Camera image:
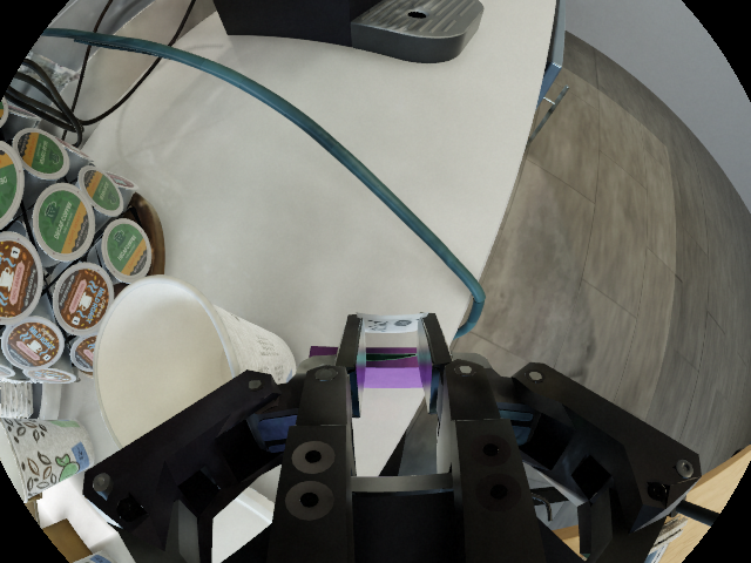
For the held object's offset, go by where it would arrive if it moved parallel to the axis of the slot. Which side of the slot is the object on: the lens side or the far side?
the far side

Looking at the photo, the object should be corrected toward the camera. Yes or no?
Yes

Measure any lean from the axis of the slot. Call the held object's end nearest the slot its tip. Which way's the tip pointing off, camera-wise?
Away from the camera.

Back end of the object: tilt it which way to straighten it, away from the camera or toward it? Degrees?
Away from the camera, 24°

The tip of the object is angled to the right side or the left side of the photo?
It is angled to the left side.

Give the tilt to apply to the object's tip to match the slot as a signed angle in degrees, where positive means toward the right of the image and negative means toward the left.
+2°

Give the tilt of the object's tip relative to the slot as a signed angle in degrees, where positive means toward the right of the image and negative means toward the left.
-2°
